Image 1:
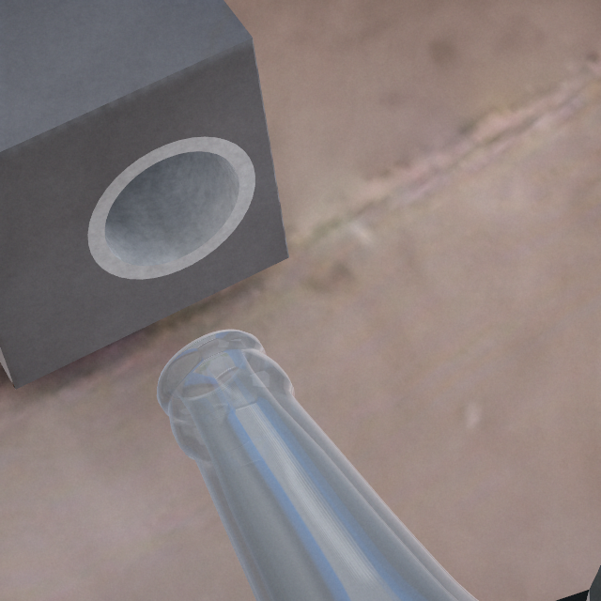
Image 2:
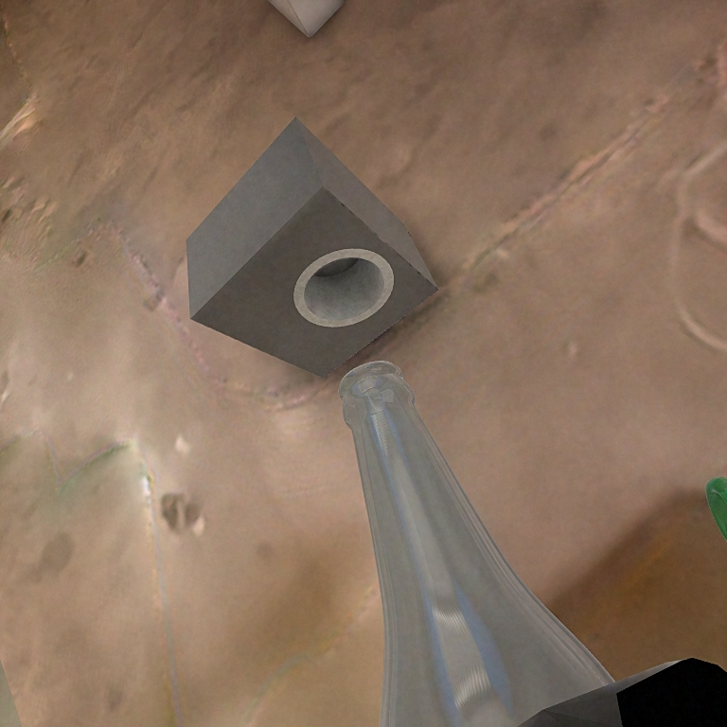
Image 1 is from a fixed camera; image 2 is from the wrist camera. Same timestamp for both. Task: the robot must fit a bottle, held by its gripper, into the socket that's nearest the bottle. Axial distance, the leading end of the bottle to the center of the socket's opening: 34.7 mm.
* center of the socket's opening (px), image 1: (172, 209)
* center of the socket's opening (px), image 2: (344, 291)
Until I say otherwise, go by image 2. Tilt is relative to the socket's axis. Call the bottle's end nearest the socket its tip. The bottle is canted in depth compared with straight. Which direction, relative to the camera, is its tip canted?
Toward the camera
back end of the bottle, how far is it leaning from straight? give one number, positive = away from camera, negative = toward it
+3°
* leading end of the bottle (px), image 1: (205, 366)
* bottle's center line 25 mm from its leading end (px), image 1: (255, 446)
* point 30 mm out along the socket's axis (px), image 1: (230, 294)
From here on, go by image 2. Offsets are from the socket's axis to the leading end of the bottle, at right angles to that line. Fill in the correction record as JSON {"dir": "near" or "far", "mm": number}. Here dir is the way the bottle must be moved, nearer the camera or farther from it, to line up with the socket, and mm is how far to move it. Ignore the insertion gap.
{"dir": "near", "mm": 17.9}
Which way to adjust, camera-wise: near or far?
Near.
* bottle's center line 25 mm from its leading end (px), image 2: (388, 431)
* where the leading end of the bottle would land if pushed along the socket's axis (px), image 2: (348, 319)
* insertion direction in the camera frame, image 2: [-0.26, -0.77, 0.59]
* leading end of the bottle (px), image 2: (368, 379)
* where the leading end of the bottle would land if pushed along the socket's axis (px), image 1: (141, 267)
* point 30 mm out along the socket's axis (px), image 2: (363, 343)
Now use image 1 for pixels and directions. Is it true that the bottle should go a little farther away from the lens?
No
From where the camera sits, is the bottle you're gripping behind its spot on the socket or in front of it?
Behind
